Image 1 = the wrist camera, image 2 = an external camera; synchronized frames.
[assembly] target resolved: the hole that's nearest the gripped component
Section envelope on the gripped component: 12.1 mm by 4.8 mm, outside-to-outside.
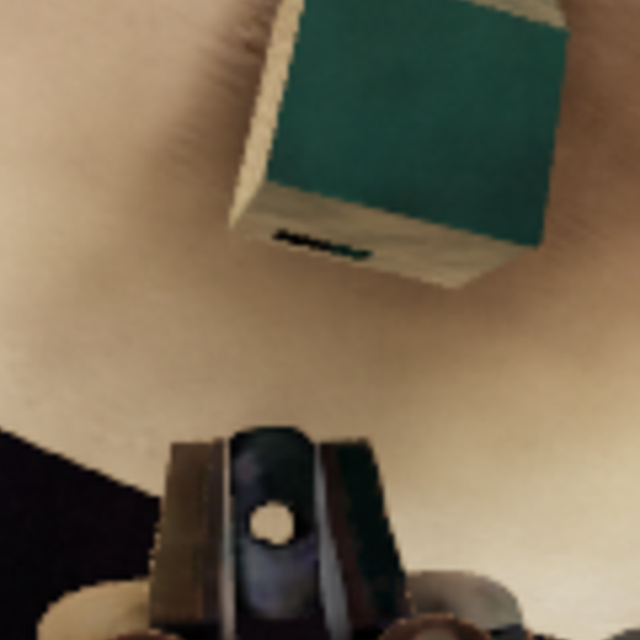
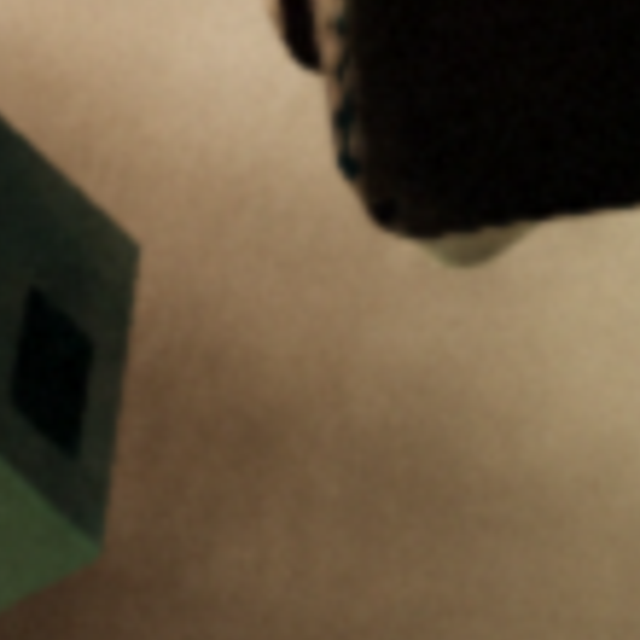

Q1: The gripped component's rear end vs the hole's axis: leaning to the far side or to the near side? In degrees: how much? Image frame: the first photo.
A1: far side, 0.7°

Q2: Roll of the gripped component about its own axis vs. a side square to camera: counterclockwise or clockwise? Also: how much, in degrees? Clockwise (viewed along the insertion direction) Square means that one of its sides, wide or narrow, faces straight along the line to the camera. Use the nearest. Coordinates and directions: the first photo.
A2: Can't tell exactly from this view: somewhere between 20.0° clockwise and 8.0° counterclockwise. I'd look again from closer, or from another side.

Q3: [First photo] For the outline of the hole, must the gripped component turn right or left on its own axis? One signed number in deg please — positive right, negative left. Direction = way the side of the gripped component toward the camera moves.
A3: +2.8

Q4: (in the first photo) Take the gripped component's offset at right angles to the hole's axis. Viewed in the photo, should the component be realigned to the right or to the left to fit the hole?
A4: Right

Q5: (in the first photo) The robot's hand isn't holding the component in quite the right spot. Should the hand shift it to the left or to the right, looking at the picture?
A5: It should shift it to the right.

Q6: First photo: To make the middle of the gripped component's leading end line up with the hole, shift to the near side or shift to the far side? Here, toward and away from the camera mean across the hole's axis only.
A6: near side

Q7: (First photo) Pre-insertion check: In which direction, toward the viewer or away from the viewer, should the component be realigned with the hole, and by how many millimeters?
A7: Toward the viewer, 2.2 mm

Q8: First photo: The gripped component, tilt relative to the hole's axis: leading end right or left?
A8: left

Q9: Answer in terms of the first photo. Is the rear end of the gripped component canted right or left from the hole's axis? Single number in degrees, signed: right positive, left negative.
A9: +14.7
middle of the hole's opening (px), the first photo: (322, 246)
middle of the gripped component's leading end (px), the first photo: (266, 427)
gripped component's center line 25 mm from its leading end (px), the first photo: (276, 613)
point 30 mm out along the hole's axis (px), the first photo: (276, 464)
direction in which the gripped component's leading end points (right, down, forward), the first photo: [-0.05, -0.95, 0.32]
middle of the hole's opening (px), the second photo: (52, 370)
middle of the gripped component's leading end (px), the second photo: (400, 227)
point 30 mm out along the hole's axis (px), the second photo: (435, 143)
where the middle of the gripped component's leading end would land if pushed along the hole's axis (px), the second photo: (77, 414)
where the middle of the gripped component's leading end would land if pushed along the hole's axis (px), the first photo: (305, 246)
